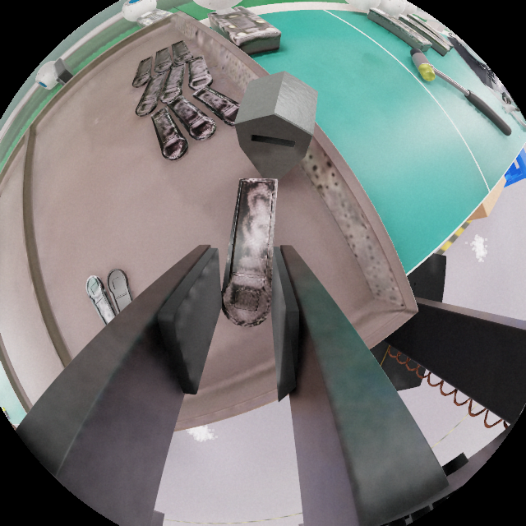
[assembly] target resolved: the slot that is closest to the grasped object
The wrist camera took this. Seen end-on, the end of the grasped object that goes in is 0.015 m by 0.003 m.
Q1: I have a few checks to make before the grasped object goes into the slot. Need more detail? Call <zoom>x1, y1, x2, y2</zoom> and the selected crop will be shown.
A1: <zoom>130, 50, 390, 310</zoom>
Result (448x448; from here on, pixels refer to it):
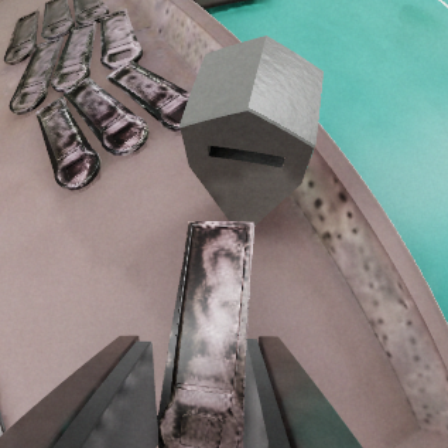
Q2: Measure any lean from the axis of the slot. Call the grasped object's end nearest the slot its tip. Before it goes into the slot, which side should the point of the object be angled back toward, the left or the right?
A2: It should be angled back toward the right.
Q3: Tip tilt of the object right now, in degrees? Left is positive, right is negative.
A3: +5°
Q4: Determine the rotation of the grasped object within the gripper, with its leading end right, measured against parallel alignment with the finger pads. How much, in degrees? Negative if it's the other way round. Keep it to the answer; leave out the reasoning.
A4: +5
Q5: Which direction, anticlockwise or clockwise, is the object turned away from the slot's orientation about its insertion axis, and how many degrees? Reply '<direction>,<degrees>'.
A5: anticlockwise,9
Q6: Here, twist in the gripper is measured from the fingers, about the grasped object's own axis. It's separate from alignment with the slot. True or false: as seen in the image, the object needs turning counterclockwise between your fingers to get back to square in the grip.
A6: False
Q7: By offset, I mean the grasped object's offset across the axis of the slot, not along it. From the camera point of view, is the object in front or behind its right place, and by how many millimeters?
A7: Behind, 8.3 mm
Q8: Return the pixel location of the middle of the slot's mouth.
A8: [245, 156]
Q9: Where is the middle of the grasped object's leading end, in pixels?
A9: [221, 223]
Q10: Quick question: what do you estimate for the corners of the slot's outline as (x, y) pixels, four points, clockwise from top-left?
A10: [207, 145], [284, 157], [282, 168], [208, 156]
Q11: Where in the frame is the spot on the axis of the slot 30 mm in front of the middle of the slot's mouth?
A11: [217, 286]
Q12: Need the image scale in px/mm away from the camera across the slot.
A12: 2.5
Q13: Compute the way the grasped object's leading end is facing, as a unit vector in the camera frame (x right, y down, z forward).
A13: [0.10, -1.00, -0.01]
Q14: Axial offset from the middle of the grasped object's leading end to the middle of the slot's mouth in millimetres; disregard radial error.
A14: 13.6 mm
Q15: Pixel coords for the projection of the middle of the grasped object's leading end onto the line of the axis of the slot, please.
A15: [233, 209]
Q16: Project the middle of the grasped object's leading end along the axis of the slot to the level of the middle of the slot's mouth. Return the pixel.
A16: [232, 172]
